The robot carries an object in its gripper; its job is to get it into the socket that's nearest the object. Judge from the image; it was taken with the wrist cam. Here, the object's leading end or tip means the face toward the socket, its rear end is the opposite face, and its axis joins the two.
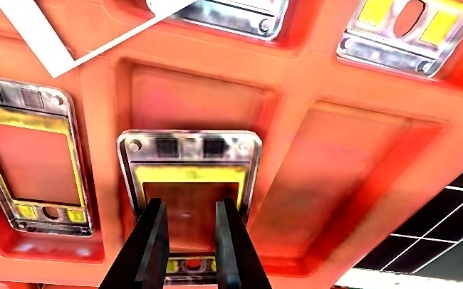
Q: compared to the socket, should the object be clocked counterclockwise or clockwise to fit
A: clockwise
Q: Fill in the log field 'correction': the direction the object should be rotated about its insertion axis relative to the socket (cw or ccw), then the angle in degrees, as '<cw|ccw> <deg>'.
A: cw 9
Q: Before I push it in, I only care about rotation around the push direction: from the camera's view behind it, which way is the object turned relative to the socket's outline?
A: Counterclockwise
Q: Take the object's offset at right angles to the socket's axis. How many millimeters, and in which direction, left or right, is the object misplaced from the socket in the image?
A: 6 mm, right
